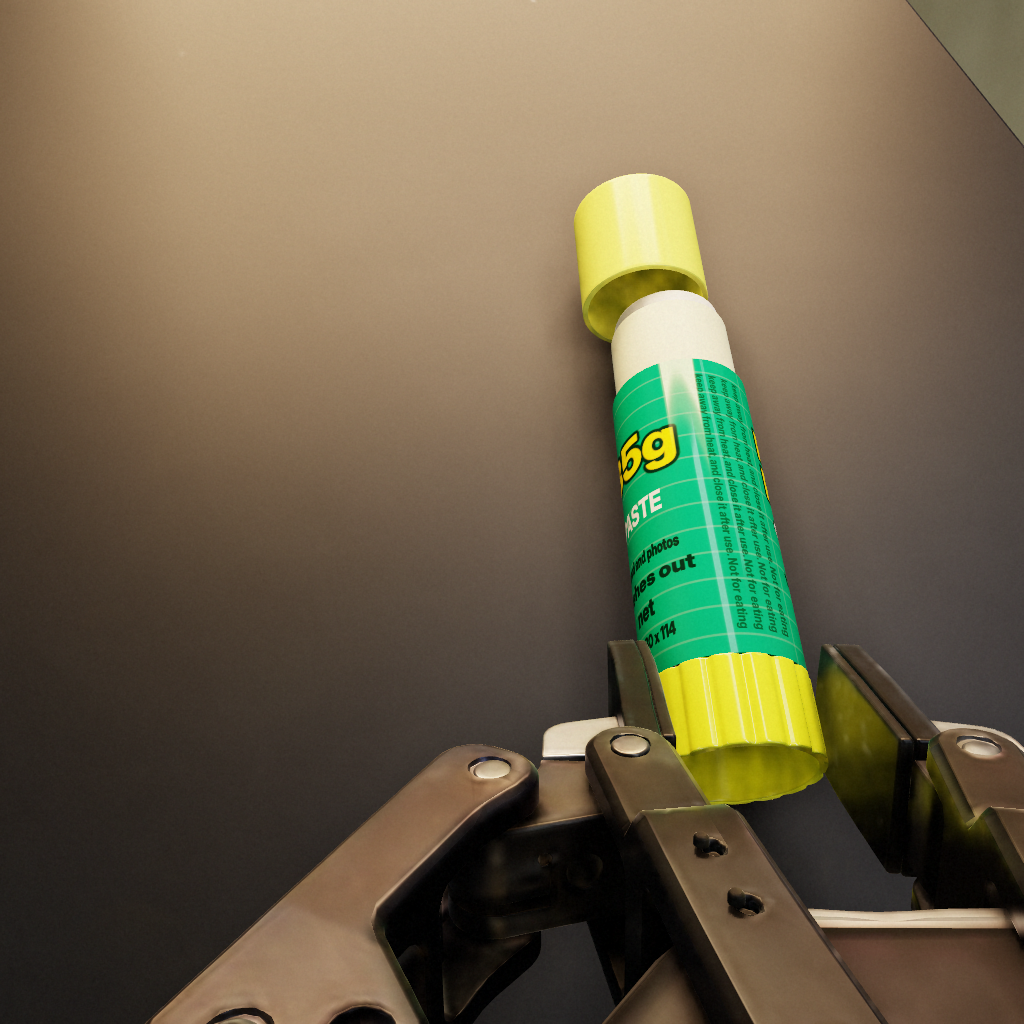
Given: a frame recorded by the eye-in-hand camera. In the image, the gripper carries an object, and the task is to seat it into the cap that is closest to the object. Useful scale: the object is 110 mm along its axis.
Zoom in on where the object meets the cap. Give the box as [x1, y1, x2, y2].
[410, 160, 1000, 750]
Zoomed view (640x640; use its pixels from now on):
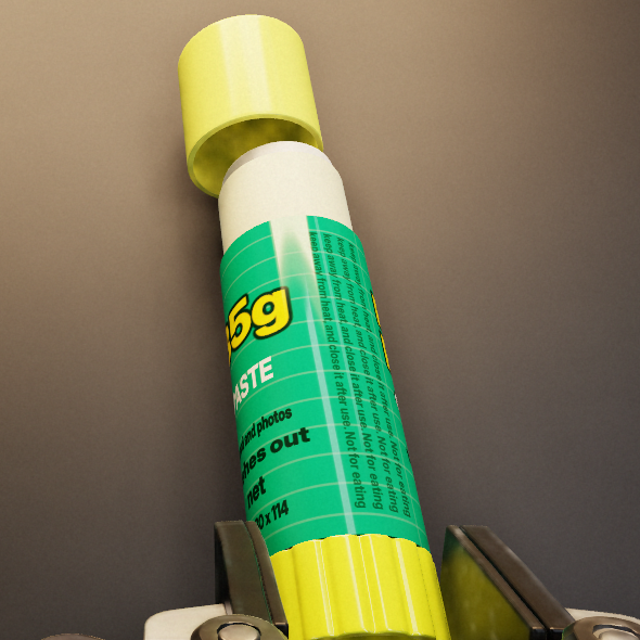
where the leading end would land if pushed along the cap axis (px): [274, 161]
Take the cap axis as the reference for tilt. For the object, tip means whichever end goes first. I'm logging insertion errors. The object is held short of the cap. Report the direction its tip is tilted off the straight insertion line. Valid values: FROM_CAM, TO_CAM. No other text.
FROM_CAM
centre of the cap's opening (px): [255, 160]
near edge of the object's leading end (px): [271, 140]
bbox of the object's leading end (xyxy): [221, 139, 334, 222]
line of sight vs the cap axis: 52 deg
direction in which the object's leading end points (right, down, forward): [-0.02, -0.81, 0.58]
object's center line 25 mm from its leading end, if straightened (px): [292, 278]
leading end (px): [277, 182]
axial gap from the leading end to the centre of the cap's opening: 6 mm
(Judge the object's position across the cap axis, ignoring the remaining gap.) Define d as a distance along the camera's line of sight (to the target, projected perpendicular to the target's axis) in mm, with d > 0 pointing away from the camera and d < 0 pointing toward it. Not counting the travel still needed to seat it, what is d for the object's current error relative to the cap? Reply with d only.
2
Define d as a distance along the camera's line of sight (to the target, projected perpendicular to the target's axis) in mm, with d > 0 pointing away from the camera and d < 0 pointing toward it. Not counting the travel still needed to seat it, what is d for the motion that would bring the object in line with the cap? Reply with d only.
-2
